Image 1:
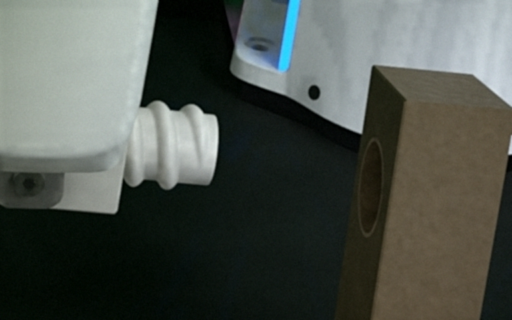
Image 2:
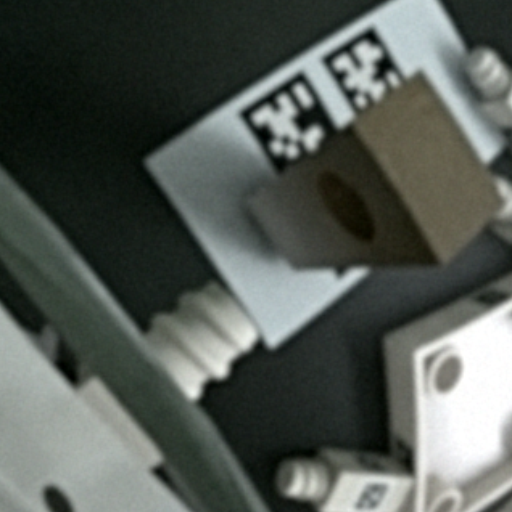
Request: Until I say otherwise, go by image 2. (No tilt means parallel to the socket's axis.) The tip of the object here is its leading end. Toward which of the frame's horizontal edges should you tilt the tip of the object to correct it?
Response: Toward the bottom edge
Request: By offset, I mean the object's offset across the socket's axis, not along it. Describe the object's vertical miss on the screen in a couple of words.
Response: Too far down
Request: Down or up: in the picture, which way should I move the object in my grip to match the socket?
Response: up
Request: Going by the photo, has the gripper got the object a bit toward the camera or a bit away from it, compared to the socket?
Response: A bit toward the camera, 7.2 mm.
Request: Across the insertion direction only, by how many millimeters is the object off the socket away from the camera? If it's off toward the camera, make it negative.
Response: -7.2 mm
